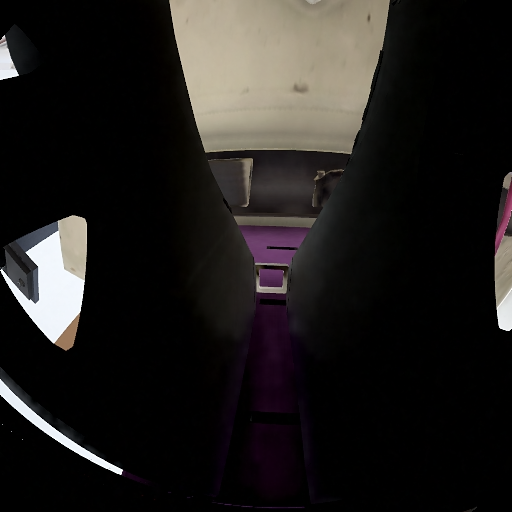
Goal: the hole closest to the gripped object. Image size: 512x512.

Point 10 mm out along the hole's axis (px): [283, 283]
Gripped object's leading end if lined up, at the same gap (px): [282, 296]
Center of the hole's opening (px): [282, 302]
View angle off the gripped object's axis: 54°
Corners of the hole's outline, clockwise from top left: [264, 299], [299, 300], [300, 305], [263, 304]
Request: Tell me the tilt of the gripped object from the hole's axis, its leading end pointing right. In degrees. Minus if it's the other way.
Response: 0
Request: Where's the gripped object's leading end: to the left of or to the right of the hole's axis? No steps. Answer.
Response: Left
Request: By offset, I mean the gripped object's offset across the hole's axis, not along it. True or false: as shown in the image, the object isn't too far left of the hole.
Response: False
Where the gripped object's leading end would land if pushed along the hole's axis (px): [270, 297]
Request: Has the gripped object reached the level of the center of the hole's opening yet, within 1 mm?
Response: No
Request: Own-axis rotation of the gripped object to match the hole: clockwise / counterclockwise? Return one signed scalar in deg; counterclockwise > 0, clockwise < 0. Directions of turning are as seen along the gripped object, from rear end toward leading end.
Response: -1
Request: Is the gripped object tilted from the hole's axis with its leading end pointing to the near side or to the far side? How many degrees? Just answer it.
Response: 2° to the near side
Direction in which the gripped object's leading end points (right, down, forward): [0.00, 0.89, 0.46]
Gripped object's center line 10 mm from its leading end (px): [271, 271]
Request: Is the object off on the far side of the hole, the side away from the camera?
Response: Yes
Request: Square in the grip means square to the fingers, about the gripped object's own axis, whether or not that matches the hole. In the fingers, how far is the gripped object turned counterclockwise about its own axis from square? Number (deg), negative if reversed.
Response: -1
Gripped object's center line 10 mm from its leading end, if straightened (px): [271, 271]
